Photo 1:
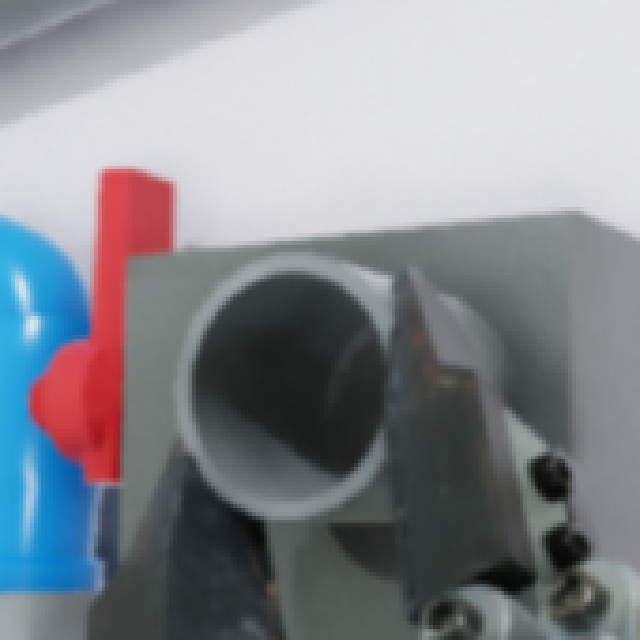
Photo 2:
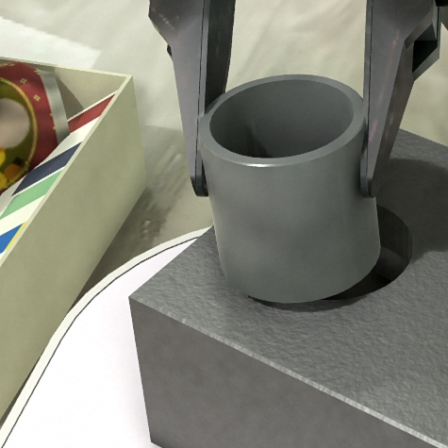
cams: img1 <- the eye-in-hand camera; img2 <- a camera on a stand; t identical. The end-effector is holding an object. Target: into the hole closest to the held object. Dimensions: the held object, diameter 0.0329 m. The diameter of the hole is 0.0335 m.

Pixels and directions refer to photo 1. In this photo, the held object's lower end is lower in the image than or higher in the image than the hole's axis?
higher
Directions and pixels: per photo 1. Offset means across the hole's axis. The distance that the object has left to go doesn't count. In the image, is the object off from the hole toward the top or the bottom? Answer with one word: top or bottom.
top
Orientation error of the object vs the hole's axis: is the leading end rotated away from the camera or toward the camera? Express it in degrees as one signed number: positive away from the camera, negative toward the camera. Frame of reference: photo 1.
+4.8
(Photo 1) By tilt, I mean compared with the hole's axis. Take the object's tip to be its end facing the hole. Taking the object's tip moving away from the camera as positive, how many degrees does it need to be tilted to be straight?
-4.8°
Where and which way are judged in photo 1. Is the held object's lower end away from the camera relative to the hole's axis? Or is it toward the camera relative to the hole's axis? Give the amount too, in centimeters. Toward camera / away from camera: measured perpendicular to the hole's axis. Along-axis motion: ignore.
toward, 0.1 cm
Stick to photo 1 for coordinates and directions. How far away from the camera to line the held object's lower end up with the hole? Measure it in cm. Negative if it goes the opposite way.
+0.1
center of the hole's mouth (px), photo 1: [410, 467]
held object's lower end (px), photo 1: [411, 406]
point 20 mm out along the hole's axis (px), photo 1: [330, 460]
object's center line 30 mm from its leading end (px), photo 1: [299, 388]
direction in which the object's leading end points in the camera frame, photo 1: [0.39, 0.05, 0.92]
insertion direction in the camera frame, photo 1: [0.46, 0.05, 0.89]
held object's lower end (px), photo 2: [300, 253]
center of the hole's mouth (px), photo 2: [332, 246]
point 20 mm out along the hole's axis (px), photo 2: [329, 170]
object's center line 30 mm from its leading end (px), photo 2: [283, 130]
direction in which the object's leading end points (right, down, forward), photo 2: [0.12, 0.79, 0.60]
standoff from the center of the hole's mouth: 0.3 cm
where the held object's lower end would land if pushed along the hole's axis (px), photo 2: [301, 265]
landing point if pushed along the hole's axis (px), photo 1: [423, 408]
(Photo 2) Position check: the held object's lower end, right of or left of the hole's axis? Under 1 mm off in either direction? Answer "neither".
left
